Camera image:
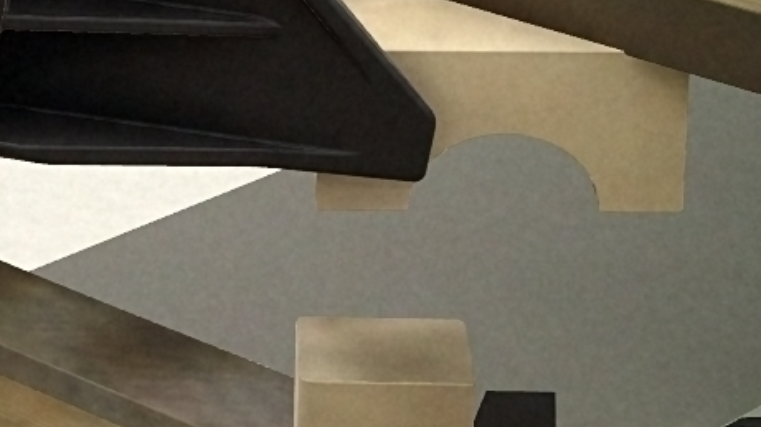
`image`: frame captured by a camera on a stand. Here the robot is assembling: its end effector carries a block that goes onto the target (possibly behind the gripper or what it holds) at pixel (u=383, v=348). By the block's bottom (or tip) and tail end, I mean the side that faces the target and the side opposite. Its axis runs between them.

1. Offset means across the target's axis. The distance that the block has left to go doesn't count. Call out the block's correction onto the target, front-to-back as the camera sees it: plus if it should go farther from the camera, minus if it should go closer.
+1.7 mm
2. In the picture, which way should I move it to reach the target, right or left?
left
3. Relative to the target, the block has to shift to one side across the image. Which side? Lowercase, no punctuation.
left
